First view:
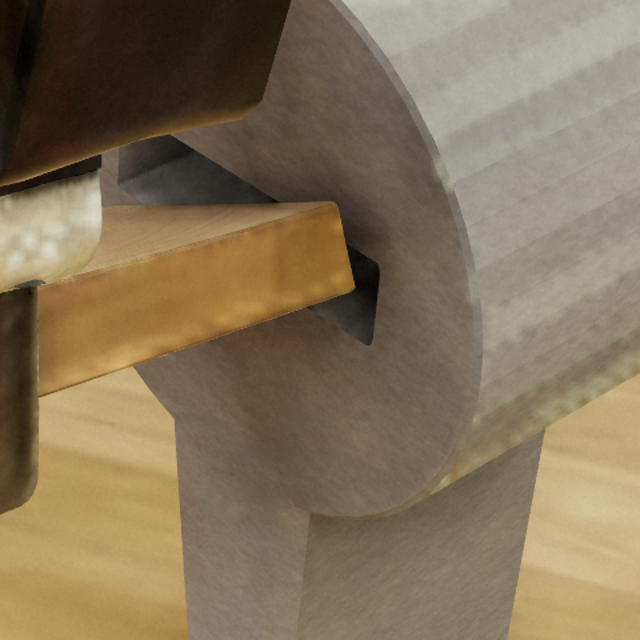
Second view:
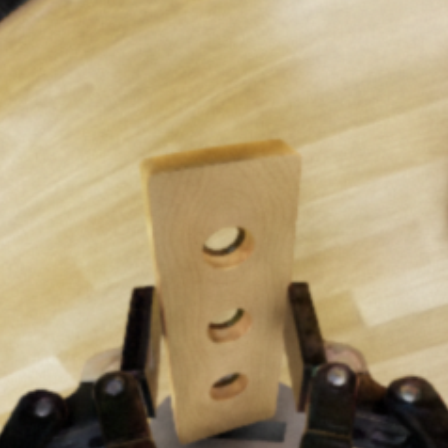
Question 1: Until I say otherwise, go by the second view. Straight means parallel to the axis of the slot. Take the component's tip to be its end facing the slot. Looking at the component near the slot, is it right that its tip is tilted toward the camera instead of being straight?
No
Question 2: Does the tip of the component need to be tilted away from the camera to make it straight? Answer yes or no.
no
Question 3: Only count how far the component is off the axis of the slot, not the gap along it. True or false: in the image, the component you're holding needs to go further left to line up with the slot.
False
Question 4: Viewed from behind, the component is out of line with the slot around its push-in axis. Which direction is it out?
Counterclockwise
